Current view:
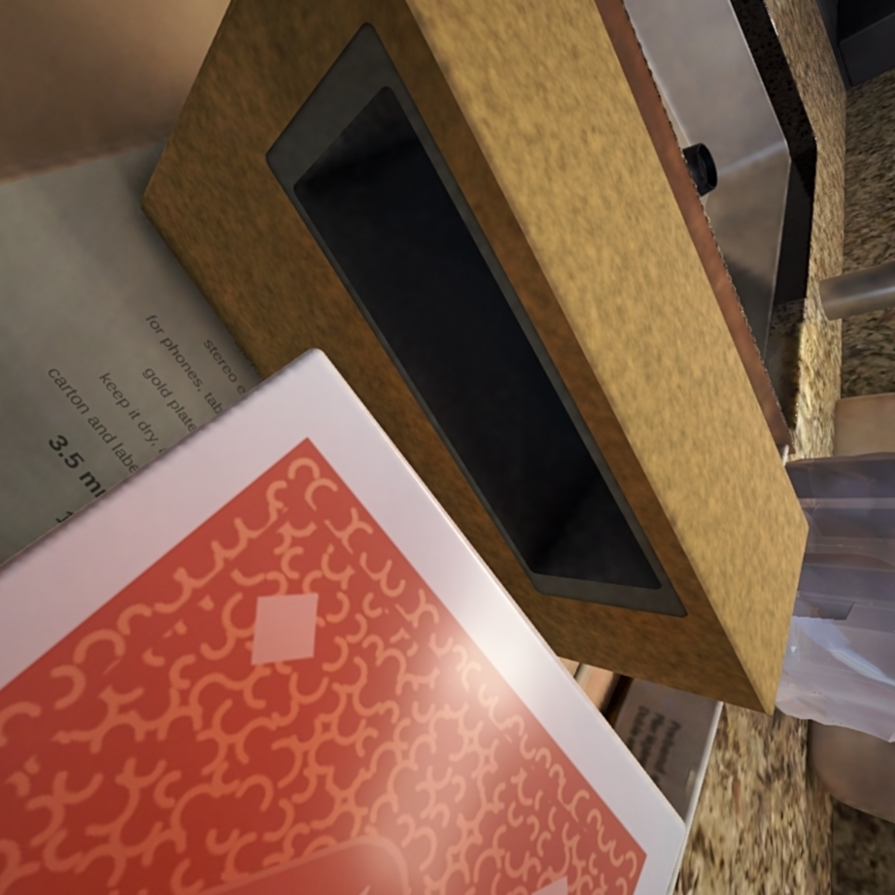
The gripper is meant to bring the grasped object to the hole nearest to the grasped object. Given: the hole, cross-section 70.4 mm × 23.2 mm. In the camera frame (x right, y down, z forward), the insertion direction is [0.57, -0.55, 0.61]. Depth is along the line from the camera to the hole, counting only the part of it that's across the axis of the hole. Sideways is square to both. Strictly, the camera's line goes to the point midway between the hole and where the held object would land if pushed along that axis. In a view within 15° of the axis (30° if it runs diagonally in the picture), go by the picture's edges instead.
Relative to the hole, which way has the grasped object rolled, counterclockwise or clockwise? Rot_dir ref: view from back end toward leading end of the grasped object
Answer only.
Counterclockwise
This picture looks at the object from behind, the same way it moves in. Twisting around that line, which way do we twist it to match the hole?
Clockwise.
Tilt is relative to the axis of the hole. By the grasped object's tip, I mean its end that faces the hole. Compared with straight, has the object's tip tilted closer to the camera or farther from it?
Closer to the camera.
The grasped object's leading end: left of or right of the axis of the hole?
Right
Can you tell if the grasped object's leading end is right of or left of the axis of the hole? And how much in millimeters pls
Right, 16 mm
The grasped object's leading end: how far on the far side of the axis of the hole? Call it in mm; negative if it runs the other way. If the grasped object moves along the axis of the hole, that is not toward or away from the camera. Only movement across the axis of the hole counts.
4
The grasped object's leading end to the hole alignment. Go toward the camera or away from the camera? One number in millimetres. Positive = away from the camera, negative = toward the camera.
-4
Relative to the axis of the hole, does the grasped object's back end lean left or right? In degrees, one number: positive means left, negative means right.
1
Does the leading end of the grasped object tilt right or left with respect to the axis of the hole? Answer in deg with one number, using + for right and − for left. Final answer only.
1
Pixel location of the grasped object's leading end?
(474, 605)
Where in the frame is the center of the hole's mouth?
(480, 392)
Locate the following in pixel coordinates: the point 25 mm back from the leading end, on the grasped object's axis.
(306, 845)
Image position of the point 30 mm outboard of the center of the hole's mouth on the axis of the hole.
(320, 556)
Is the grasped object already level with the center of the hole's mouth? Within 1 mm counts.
No
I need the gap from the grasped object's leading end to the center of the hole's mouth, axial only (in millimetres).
21 mm
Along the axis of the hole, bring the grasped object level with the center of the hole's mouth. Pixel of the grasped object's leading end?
(558, 481)
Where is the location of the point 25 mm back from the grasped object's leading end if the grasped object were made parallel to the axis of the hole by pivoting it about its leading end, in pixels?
(310, 851)
